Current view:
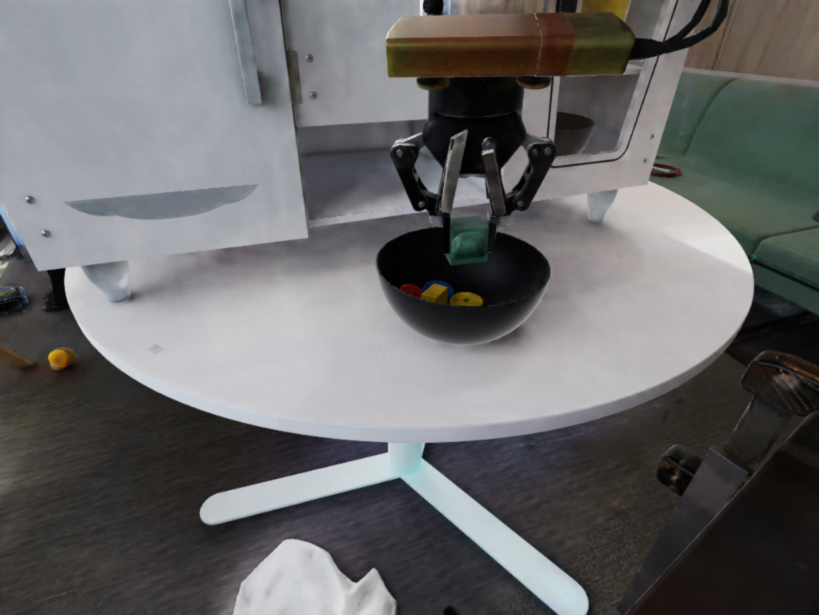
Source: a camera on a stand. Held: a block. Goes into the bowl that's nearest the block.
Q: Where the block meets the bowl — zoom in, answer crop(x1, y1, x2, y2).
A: crop(310, 100, 650, 440)
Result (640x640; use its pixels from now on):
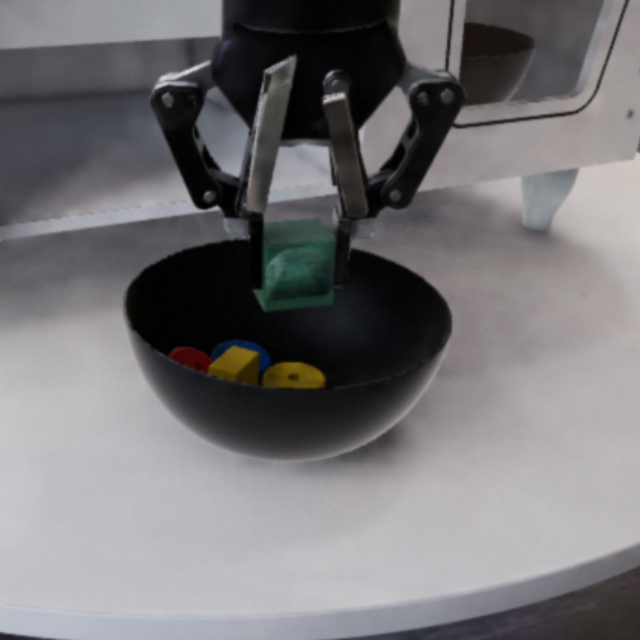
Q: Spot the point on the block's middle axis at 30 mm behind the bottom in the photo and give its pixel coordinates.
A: [293, 241]
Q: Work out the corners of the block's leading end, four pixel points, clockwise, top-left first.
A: [249, 286], [316, 280], [334, 305], [263, 312]
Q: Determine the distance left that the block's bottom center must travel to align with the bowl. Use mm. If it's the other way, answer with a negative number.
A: 3
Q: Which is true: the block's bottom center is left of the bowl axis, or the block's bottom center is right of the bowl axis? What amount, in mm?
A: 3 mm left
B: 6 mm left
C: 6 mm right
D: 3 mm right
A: D
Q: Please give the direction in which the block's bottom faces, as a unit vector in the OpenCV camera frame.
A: [0.03, 0.84, 0.54]
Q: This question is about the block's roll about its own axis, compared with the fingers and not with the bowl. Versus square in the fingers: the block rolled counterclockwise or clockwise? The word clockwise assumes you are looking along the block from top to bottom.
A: counterclockwise
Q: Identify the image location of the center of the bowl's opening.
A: [285, 301]
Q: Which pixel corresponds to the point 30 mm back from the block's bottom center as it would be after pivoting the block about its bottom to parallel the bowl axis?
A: [295, 242]
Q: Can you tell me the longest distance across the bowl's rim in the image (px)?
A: 323 px
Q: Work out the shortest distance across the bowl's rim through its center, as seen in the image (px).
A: 147 px
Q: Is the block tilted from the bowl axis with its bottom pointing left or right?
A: right
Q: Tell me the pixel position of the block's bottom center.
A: [291, 295]
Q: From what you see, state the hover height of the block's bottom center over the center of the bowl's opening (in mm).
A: 4 mm
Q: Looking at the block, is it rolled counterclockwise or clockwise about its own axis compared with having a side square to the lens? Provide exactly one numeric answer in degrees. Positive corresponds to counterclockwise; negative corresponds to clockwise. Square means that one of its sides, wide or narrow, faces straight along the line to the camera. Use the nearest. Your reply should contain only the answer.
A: 17
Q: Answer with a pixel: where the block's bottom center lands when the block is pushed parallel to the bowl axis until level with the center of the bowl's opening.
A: [290, 302]
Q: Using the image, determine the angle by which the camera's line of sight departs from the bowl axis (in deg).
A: 63 degrees
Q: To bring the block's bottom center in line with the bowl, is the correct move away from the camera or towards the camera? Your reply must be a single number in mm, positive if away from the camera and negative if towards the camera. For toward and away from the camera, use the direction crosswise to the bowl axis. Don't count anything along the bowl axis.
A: 1
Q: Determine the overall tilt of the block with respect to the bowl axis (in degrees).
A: 2 degrees
